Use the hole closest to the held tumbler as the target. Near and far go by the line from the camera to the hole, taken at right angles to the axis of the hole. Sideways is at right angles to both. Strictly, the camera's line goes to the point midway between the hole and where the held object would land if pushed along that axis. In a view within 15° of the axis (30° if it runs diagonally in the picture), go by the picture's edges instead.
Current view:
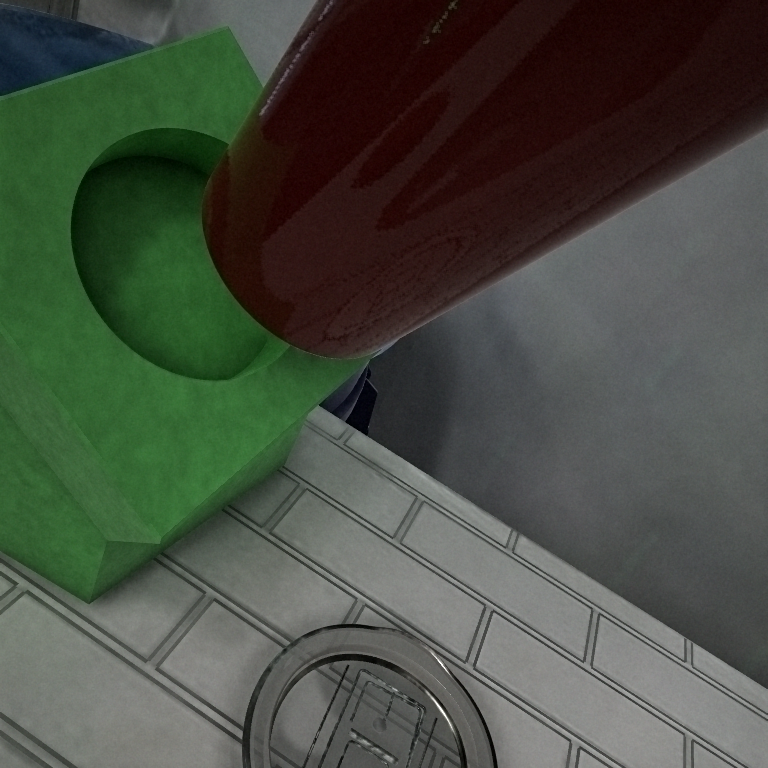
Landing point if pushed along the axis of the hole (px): (267, 274)
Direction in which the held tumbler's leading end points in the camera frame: [-0.61, 0.38, 0.70]
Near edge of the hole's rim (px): (96, 310)
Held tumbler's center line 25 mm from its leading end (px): (360, 205)
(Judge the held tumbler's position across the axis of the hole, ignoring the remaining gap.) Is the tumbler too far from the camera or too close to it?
Too far from the camera, by 15.7 mm.
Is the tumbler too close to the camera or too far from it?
Too far
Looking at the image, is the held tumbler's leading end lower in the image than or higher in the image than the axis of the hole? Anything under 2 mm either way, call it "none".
Lower
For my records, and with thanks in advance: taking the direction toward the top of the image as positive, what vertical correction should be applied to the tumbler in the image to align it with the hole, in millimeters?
+14.5 mm
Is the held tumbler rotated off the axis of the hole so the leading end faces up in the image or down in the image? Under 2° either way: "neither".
Down
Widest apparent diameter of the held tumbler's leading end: 243 px
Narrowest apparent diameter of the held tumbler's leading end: 161 px
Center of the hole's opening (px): (205, 253)
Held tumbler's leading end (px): (310, 253)
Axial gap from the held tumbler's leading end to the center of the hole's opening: 23.8 mm
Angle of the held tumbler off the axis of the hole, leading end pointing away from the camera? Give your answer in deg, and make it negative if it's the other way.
-7
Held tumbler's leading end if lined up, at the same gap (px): (245, 228)
